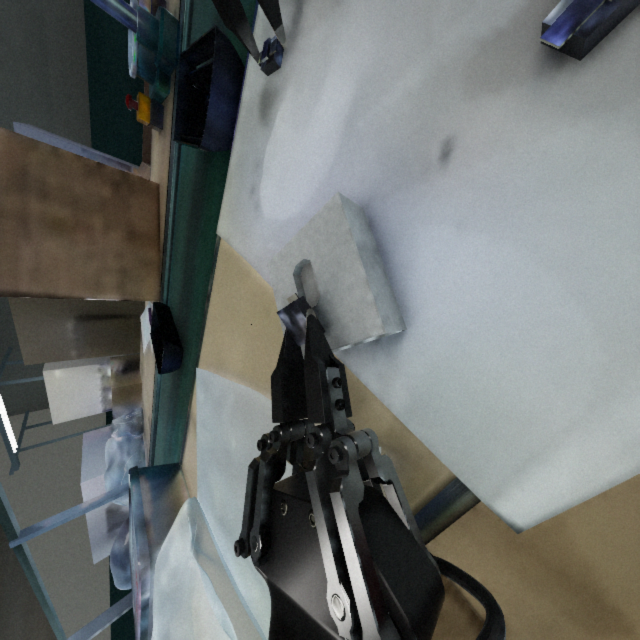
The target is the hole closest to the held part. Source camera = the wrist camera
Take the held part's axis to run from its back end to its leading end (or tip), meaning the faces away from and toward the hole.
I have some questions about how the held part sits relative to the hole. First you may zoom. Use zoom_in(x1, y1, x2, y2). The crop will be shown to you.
zoom_in(210, 200, 420, 410)
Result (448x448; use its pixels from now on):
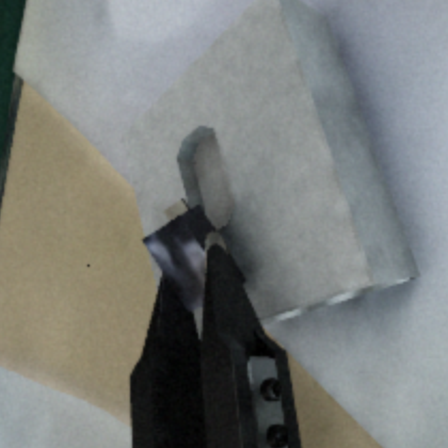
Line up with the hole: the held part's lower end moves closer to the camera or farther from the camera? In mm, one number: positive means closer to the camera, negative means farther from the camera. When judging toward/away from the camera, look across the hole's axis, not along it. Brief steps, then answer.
Leading end at (208, 248), hole at (203, 180)
Gap along the axis ≈ 6.4 mm
Pushed straight in, it lands at (223, 248)
Its miss has a component of 22.9 px closer to the camera
Scale that way ≈ 2.11 px/mm
Offset = 22.9 / 2.11 = 10.9 mm
So: -10.9
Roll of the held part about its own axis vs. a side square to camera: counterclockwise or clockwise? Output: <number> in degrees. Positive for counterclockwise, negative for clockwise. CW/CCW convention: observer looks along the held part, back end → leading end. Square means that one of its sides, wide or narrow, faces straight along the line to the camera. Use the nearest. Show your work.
Across its leading end, its midline runs from (199, 233) to (218, 263)
Square to the camera, that would run from (197, 234) to (219, 262)
So it's rolled about 7° clockwise
So: -7
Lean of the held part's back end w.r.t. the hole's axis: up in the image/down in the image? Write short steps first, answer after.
Leading end at (208, 248)
10 mm back along its center line: (189, 262)
If it were straight, that would be at (183, 249)
The difference has a component of 12.9 px down in the image
At about 3.42 px/mm, that's 12.9 / 3.42 = 3.8 mm
Its back end leans asin(3.8 / 10) = 22° that way, so its leading end points up in the image
So: down
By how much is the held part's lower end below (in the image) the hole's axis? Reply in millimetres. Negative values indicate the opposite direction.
21.7
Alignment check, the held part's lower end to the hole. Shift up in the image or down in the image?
up
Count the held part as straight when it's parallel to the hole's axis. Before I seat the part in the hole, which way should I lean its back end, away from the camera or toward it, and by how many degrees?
Away from the camera, by 13 degrees.
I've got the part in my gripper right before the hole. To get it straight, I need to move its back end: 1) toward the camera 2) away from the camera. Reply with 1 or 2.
2
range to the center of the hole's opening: 14.7 cm
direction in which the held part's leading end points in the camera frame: [0.50, -0.42, 0.76]
